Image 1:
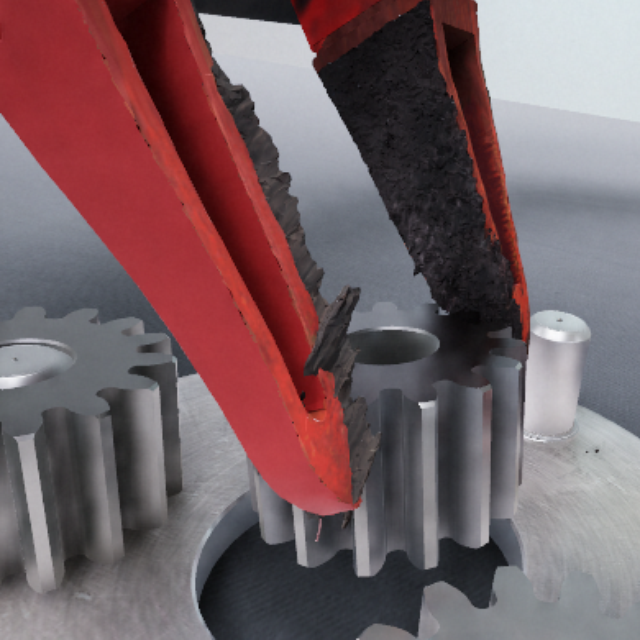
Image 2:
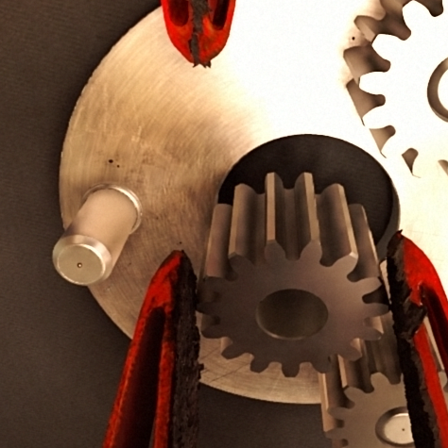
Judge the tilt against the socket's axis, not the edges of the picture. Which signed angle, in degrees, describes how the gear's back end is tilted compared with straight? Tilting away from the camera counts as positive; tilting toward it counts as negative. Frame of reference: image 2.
+7.3°
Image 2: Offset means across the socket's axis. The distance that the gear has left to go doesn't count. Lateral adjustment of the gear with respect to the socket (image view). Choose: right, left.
Right
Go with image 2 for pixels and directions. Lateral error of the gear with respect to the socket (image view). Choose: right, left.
Left
